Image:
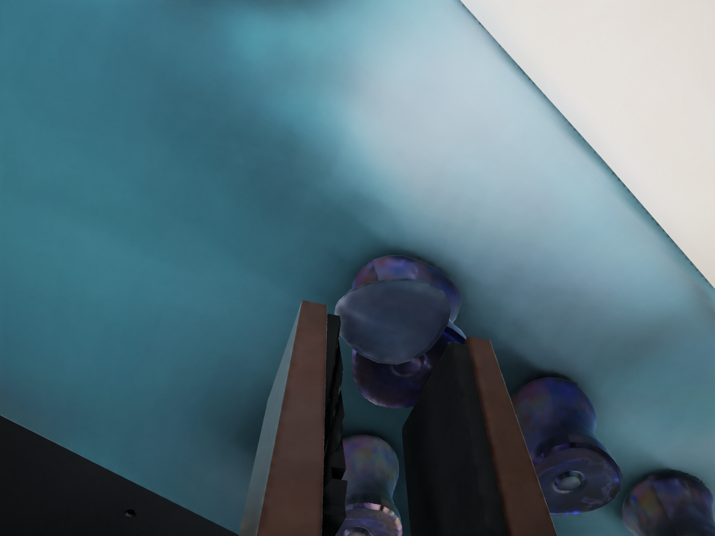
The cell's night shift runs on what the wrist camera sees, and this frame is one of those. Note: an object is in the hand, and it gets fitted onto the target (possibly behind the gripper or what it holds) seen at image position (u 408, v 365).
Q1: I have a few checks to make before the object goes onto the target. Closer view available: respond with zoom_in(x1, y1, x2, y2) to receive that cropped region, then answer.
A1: zoom_in(140, 20, 550, 430)
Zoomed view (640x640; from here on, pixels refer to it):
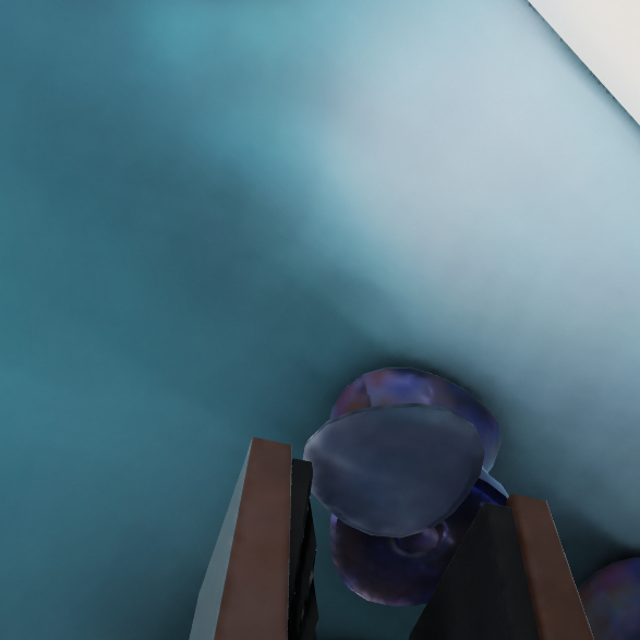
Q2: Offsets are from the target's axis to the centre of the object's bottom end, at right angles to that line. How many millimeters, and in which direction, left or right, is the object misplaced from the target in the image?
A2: 2 mm, left
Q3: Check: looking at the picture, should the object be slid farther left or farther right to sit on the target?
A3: Farther right
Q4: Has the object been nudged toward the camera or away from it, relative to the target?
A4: Toward it
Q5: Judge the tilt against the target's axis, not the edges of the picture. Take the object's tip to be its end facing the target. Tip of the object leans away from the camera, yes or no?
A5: No
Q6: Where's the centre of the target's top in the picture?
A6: [418, 539]
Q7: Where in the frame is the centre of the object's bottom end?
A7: [393, 466]
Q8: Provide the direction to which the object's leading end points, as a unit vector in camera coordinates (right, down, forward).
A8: [-0.03, -0.63, 0.78]
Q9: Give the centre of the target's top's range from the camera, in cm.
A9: 12.4 cm
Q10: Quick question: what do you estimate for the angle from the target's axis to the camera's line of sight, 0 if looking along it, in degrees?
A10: 41
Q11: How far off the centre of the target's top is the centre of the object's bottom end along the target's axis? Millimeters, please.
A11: 2 mm
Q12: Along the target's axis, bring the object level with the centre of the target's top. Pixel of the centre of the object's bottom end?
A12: [392, 455]
